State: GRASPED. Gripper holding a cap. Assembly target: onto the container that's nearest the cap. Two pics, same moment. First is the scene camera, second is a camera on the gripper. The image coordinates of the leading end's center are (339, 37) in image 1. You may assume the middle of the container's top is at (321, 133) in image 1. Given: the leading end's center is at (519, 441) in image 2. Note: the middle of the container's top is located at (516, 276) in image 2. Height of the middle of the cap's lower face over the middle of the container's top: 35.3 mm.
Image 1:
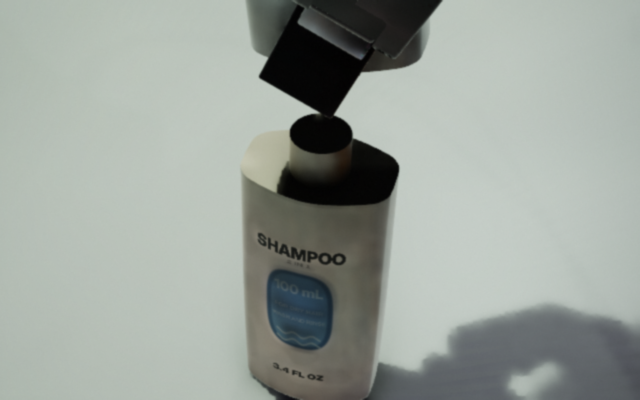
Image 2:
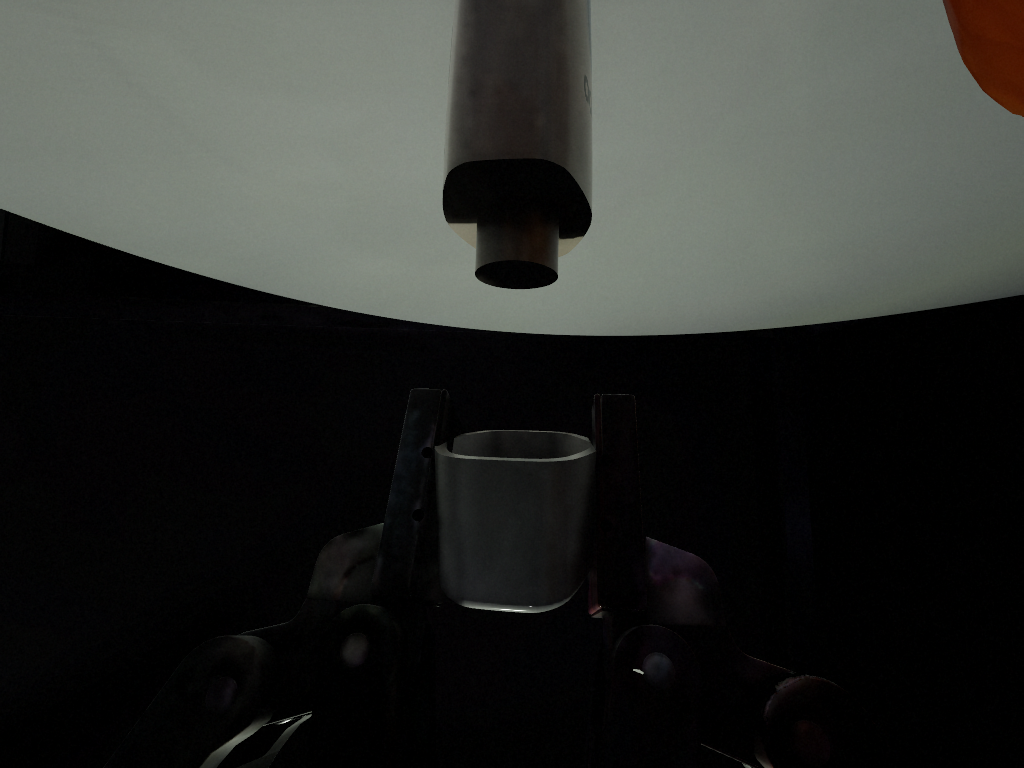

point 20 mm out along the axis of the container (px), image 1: (322, 76)
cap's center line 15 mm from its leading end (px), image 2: (518, 517)
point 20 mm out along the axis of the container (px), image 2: (513, 367)
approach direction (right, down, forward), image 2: [0.03, -0.99, 0.10]
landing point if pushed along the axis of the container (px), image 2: (523, 268)
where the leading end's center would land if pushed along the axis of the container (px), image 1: (335, 140)
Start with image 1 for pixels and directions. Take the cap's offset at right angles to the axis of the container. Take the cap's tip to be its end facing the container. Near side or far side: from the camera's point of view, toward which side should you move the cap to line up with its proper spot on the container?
Far side
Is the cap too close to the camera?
Yes.
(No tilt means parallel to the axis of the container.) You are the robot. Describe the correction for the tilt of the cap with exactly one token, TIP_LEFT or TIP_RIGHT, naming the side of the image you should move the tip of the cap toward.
TIP_LEFT
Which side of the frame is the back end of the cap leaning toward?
Left
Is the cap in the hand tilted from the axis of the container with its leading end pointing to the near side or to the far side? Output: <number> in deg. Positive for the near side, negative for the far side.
+1
